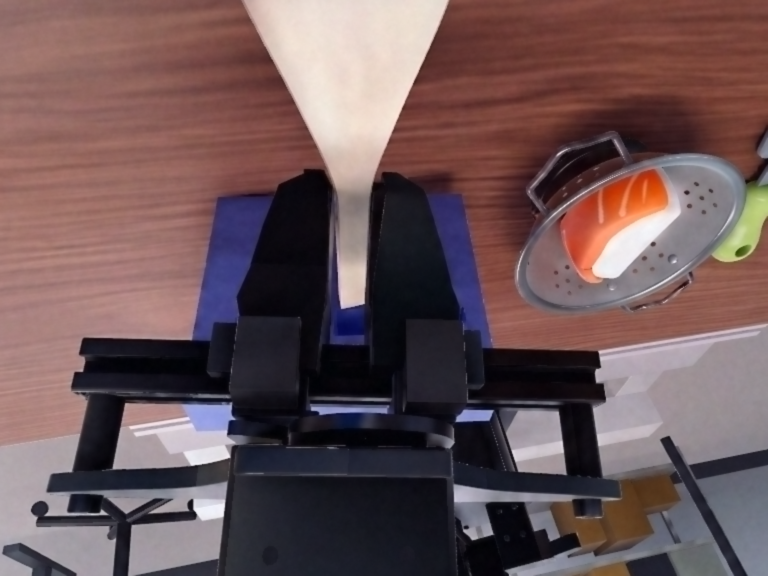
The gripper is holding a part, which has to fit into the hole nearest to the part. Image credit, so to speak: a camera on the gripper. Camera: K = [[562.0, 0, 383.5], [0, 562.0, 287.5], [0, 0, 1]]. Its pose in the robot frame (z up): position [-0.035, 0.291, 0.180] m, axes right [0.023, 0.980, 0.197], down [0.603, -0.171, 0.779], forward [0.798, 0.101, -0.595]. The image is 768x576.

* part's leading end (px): [351, 299]
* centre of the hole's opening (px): [351, 322]
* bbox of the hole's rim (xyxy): [333, 308, 371, 335]
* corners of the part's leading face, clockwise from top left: [338, 293], [361, 289], [364, 305], [341, 309]
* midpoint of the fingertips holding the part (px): [352, 194]
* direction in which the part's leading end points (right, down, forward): [-0.04, 0.40, 0.91]
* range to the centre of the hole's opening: 18.9 cm
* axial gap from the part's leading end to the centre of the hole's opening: 12.8 mm
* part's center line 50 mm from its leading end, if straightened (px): [349, 179]
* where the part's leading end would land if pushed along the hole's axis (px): [352, 322]
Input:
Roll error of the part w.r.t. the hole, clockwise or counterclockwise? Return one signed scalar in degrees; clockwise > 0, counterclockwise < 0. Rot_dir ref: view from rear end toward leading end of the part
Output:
-8
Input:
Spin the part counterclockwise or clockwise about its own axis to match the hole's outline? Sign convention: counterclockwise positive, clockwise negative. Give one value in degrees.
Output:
-8
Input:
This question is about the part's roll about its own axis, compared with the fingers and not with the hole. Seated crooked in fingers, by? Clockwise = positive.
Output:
-11°
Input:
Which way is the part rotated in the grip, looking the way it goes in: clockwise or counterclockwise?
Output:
counterclockwise
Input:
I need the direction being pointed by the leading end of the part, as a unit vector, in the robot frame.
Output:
[0.97, -0.02, -0.24]
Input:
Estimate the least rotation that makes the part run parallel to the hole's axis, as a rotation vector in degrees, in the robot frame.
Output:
[-1, -14, -2]
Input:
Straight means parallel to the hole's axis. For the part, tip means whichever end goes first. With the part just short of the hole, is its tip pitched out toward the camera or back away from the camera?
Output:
Back away from the camera
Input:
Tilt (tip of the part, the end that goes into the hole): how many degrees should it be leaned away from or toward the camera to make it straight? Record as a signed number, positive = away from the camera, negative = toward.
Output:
-14°
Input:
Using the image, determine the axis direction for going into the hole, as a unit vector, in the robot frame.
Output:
[1.00, -0.06, 0.00]
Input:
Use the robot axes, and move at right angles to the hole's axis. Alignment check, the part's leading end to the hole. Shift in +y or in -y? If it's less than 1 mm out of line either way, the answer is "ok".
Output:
ok
